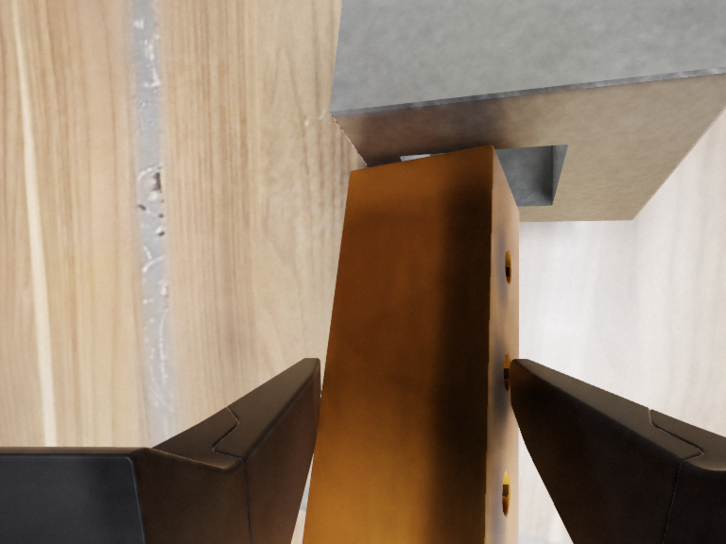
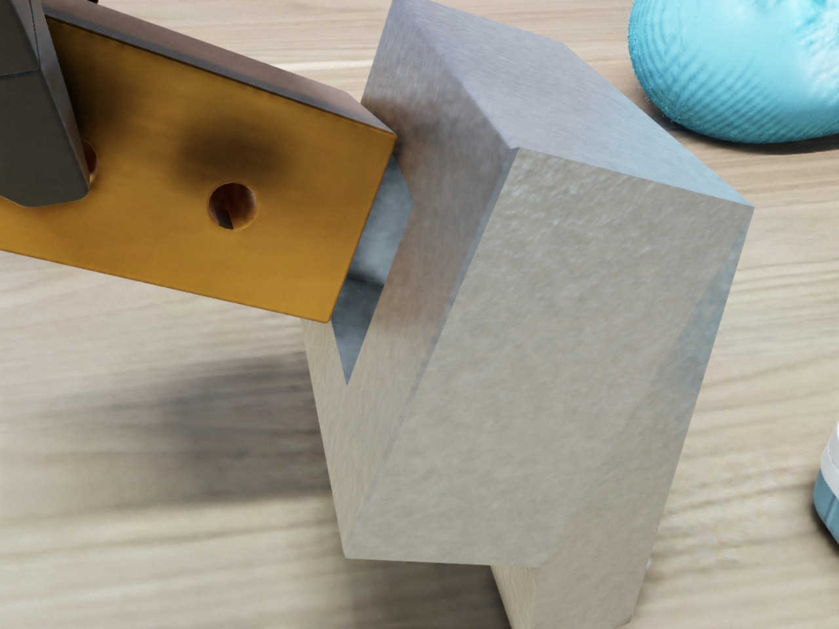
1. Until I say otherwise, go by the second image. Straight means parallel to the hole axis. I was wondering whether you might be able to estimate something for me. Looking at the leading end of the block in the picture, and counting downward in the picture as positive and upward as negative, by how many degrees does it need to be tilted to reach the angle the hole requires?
-4°
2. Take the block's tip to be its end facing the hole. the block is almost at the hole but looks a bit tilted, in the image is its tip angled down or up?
its tip is angled down.
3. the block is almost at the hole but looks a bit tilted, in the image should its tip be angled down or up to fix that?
its tip should be angled up.
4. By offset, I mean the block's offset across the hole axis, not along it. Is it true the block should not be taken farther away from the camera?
Yes
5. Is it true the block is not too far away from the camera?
No
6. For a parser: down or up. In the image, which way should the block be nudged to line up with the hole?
down
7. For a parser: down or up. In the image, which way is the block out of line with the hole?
up
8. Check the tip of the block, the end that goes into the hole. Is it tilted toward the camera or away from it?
Away from it
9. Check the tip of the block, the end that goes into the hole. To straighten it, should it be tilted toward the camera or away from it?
Toward the camera
